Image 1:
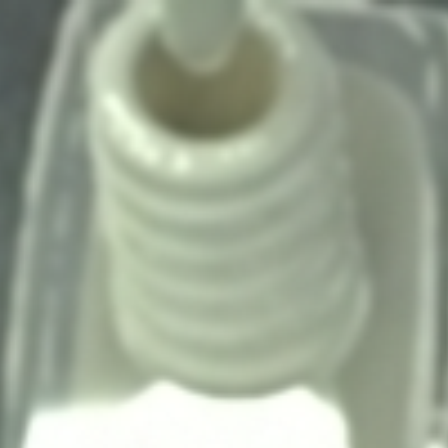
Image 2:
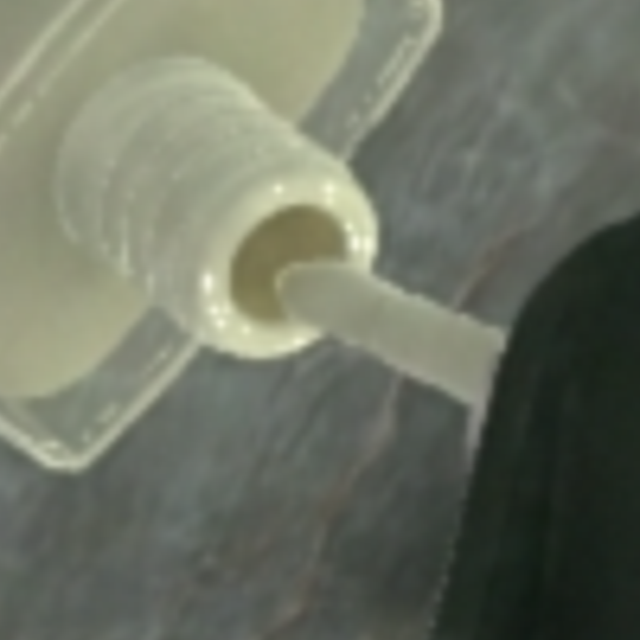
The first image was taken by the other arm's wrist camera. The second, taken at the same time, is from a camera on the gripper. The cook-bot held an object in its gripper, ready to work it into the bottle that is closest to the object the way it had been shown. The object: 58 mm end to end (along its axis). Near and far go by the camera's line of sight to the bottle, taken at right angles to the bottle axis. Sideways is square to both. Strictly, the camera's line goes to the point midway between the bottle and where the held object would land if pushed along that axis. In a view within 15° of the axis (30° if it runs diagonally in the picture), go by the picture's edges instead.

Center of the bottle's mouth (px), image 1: (206, 76)
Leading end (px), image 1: (207, 50)
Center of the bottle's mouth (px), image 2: (289, 266)
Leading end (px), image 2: (294, 279)
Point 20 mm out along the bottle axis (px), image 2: (504, 425)
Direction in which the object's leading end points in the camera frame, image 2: [-0.60, -0.27, 0.75]
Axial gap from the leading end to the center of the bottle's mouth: 0.0012 m
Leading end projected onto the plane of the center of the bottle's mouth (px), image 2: (282, 270)
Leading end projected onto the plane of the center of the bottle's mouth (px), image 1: (211, 69)
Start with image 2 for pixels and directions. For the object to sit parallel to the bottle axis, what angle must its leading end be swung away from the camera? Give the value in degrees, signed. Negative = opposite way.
-6
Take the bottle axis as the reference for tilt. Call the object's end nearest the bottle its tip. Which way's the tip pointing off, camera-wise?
Away from the camera.
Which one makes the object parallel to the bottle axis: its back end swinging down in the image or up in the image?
Down
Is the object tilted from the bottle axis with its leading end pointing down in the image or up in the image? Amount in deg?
7° down
